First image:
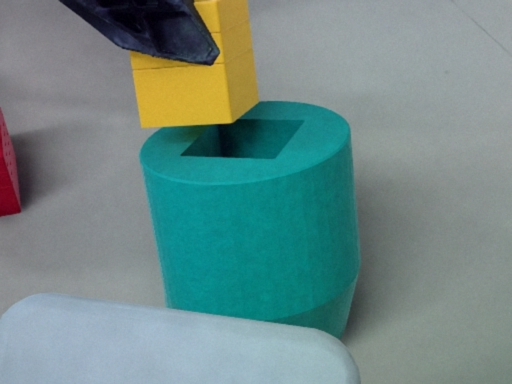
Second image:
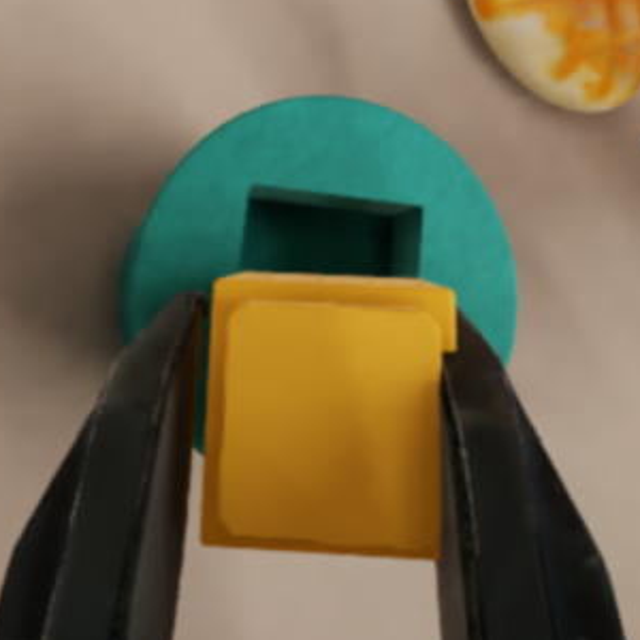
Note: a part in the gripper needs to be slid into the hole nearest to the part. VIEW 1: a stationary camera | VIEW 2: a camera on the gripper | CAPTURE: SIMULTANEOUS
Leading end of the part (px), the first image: (202, 114)
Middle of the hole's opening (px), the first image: (244, 137)
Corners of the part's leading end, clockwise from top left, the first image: (140, 128), (175, 106), (259, 101), (232, 123)
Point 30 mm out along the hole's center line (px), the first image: (232, 51)
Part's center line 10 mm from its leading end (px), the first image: (198, 85)
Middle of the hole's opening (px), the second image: (328, 286)
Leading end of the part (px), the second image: (329, 373)
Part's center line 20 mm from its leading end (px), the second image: (330, 391)
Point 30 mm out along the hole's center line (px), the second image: (356, 287)
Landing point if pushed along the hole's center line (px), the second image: (323, 368)
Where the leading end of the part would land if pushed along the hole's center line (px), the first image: (205, 137)
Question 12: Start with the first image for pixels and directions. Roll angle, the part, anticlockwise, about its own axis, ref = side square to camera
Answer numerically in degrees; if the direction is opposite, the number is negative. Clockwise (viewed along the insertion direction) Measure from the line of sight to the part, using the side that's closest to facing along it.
-21
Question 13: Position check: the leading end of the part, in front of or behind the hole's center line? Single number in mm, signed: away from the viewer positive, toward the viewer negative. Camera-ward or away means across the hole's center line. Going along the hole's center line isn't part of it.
5.4
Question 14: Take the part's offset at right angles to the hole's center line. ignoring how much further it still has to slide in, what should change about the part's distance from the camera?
make it closer
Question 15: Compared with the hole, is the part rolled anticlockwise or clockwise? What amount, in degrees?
5° anticlockwise
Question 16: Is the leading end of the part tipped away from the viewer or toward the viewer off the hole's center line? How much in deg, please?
8° toward
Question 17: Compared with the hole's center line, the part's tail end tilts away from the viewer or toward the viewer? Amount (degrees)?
8° away
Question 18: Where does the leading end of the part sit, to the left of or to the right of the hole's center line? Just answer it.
Left
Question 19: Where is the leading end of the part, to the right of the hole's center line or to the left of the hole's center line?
Left
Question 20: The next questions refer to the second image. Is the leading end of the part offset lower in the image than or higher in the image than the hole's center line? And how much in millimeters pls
14.0 mm lower
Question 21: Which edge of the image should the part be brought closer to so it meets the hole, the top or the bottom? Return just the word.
top
